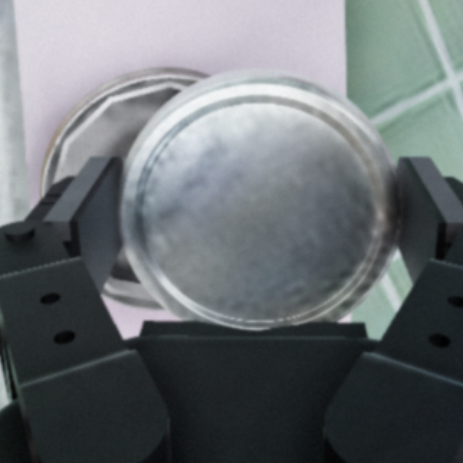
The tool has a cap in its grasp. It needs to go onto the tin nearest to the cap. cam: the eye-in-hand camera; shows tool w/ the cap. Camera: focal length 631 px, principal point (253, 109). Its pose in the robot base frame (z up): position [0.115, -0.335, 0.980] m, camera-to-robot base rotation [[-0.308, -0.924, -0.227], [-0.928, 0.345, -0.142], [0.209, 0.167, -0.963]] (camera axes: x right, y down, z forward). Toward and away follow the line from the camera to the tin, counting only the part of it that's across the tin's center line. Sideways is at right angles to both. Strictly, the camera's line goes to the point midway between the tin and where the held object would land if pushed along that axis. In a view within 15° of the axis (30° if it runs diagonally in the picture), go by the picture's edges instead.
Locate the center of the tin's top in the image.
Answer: (169, 196)
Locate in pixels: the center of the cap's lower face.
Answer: (259, 202)
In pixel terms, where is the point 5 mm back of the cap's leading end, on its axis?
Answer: (259, 210)
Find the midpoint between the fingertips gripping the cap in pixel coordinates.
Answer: (259, 194)
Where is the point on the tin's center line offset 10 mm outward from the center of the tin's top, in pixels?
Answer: (172, 208)
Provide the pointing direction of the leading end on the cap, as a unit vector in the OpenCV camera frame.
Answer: [0.02, -0.23, 0.97]
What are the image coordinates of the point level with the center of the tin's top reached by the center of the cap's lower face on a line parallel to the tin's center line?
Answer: (247, 185)
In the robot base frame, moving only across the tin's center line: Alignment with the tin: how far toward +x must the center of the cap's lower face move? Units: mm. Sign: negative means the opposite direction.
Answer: 4.9
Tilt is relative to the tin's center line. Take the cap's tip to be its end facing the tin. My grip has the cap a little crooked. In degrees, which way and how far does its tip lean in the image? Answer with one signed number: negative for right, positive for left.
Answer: -14°
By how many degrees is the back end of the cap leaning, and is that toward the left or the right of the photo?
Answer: 14°, toward the left.
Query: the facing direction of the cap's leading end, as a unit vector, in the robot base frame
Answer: [-0.02, -0.24, -0.97]
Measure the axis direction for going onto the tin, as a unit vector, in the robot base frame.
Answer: [0.00, 0.00, -1.00]
